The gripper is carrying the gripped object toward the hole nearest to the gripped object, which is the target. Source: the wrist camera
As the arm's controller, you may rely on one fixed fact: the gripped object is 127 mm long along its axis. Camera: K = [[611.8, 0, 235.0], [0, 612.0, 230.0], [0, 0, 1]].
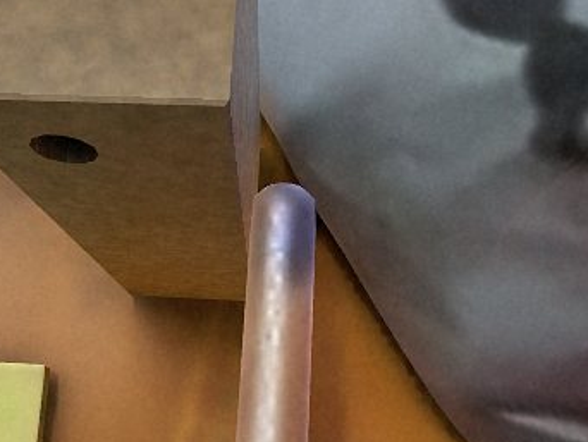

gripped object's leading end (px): (284,190)
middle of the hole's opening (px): (64,149)
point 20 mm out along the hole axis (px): (38,317)
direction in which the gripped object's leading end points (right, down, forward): [0.07, -0.95, 0.29]
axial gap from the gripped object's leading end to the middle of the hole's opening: 4.1 mm
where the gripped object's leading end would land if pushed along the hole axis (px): (286,157)
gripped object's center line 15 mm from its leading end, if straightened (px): (279,321)

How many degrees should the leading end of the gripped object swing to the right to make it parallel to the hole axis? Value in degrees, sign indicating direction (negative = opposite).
-1

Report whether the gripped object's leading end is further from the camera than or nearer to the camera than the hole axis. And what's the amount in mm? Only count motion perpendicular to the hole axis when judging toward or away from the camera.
nearer, 4.9 mm

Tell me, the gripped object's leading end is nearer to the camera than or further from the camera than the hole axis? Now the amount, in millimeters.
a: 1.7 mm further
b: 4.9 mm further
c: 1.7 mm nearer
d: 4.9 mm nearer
d
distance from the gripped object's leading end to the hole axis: 26.3 mm
